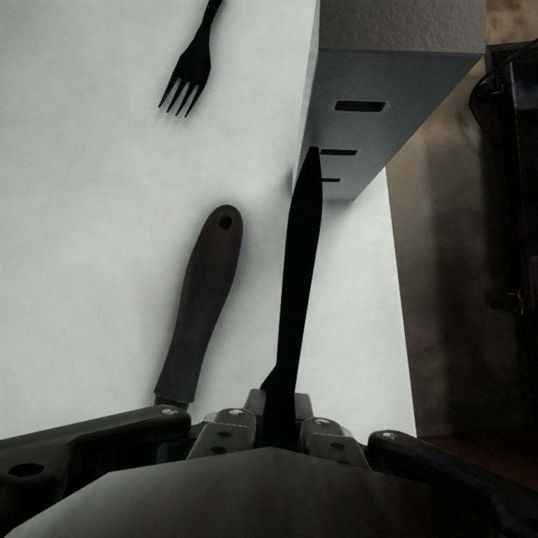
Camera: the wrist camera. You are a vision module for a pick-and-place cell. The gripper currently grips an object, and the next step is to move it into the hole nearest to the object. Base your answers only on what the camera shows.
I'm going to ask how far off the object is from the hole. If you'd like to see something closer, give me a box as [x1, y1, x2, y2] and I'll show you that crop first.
[250, 130, 390, 270]
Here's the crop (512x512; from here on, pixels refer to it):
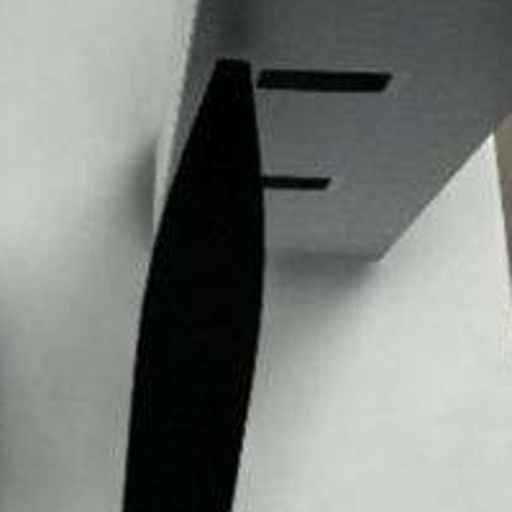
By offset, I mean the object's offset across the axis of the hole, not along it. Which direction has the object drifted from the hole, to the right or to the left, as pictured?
It has drifted to the left.
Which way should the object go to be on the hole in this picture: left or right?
right
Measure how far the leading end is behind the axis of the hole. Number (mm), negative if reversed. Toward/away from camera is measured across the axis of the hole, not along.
-10.9
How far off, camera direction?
10.9 mm too close to the camera.
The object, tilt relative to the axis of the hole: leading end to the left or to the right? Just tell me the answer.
Right
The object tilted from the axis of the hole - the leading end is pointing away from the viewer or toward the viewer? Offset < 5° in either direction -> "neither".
neither
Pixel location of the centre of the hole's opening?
(322, 81)
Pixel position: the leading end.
(233, 61)
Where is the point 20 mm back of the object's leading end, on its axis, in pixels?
(212, 240)
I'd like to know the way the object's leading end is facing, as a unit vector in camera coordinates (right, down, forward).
[0.12, -0.99, 0.05]
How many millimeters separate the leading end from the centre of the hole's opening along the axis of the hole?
1.4 mm
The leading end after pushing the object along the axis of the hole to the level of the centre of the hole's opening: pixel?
(233, 49)
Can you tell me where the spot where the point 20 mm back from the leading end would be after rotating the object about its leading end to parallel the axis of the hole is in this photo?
(226, 241)
